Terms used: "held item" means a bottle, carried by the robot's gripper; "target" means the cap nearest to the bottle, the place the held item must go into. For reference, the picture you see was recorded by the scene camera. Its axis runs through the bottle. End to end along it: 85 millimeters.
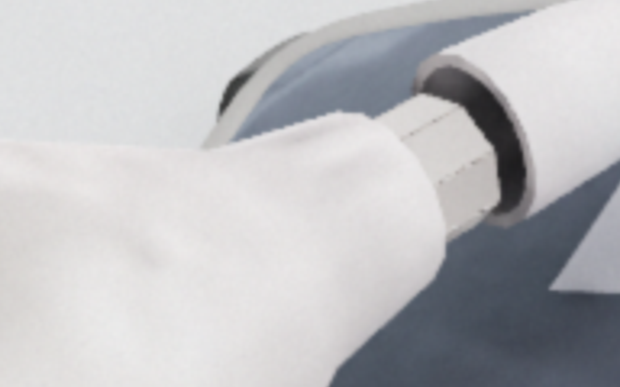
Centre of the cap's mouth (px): [472, 141]
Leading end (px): [449, 159]
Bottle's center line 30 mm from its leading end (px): [180, 313]
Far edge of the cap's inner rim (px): [435, 160]
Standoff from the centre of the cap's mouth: 1.5 mm
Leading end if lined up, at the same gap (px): [459, 148]
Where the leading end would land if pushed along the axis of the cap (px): [462, 152]
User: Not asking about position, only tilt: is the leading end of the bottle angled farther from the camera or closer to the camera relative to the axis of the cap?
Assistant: Farther
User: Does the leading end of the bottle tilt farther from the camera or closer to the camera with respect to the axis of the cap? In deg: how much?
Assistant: Farther, 6.0 degrees
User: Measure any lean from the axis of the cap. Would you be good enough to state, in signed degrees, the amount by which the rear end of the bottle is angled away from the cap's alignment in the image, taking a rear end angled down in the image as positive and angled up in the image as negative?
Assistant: +2.0°
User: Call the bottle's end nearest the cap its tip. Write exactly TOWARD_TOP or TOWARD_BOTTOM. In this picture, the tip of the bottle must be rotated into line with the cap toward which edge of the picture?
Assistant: TOWARD_BOTTOM
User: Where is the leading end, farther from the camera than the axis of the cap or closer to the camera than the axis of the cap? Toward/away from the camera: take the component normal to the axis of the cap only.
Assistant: Farther
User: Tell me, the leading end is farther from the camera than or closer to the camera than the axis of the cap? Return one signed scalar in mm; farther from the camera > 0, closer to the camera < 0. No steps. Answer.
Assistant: 2.2
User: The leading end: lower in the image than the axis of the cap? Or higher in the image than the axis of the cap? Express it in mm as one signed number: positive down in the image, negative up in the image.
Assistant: 0.5
